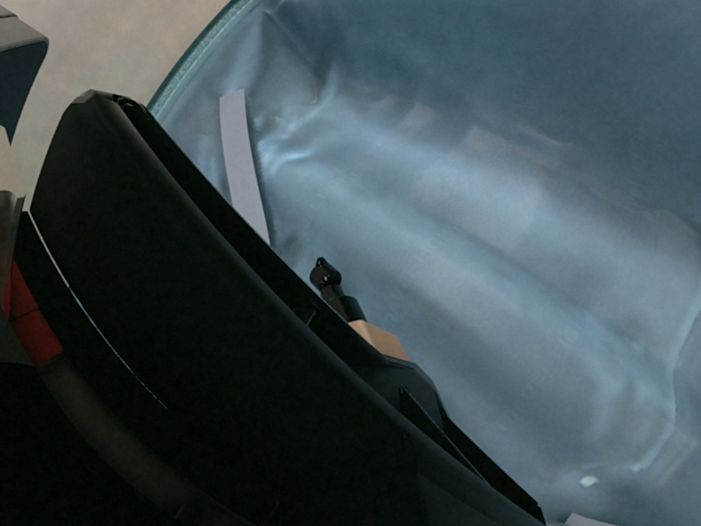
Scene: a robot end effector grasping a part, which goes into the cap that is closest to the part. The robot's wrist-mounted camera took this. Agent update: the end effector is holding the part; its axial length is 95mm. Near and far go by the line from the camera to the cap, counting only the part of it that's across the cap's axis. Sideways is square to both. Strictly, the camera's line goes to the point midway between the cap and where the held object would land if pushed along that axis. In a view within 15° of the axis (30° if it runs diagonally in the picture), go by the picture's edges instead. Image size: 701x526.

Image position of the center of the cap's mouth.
[332, 285]
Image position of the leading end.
[331, 292]
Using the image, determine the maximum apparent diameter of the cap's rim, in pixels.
21 px
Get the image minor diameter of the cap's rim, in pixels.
12 px
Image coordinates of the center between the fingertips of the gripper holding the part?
[374, 387]
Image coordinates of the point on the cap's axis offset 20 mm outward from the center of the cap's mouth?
[357, 308]
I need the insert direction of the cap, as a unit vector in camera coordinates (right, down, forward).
[-0.64, -0.52, 0.56]
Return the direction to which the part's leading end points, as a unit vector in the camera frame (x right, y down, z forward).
[-0.33, -0.65, 0.68]
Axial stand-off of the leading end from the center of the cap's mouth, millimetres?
9.6 mm
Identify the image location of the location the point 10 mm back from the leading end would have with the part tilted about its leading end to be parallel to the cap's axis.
[344, 305]
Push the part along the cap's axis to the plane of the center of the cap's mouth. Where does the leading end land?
[319, 281]
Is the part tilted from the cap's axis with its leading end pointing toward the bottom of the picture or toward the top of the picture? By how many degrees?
up, 18°
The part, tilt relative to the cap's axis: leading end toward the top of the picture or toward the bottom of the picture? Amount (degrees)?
up, 18°
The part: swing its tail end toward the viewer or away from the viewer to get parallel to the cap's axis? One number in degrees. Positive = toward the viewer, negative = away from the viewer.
-9
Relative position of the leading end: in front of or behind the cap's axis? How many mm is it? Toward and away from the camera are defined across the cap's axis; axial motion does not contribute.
in front, 10.8 mm
